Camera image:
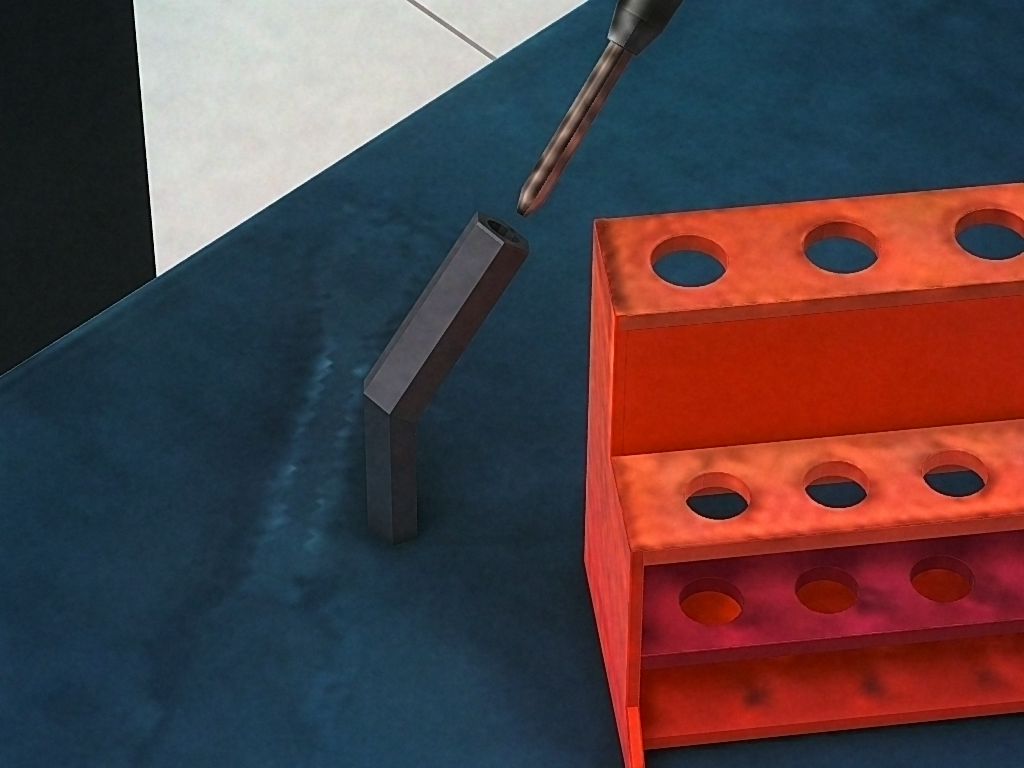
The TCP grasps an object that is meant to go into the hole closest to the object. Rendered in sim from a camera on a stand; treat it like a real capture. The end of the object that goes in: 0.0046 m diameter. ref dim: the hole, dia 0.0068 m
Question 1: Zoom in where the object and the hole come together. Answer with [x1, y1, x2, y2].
[400, 50, 610, 260]
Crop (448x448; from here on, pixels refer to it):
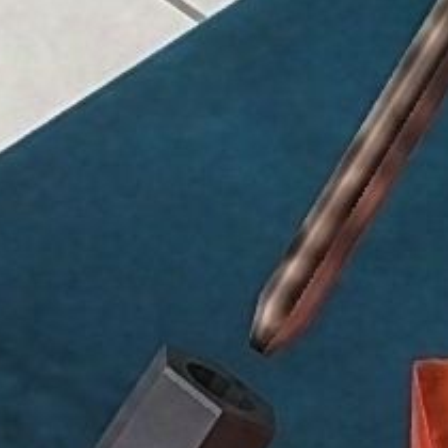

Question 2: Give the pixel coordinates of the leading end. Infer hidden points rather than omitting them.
x=258, y=351

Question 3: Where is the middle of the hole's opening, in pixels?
x=220, y=387

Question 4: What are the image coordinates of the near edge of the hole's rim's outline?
x=215, y=395

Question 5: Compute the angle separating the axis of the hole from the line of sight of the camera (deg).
76 degrees

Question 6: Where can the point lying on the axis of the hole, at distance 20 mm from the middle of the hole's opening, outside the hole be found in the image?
x=352, y=190

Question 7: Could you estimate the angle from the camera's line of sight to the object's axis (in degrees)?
87 degrees

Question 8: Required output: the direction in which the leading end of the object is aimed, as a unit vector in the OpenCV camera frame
[-0.51, 0.85, 0.10]

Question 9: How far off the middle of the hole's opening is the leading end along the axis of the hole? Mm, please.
5 mm

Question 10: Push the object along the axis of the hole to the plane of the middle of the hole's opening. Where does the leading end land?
x=225, y=401

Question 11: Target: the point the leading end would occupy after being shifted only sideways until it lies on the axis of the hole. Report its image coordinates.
x=254, y=337

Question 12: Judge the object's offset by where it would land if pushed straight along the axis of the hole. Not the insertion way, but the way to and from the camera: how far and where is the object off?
3 mm too close to the camera

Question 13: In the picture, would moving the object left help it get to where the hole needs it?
Yes

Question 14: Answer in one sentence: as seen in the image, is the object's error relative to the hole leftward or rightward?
Its error is rightward.

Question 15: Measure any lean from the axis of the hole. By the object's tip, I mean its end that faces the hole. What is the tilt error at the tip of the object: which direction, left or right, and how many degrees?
Right, 3°

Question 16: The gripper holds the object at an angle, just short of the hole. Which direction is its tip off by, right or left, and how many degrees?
Right, 3 degrees

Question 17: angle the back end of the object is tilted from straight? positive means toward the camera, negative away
-11°

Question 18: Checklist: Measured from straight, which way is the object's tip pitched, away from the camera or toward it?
The tip is pitched 11° toward the camera.
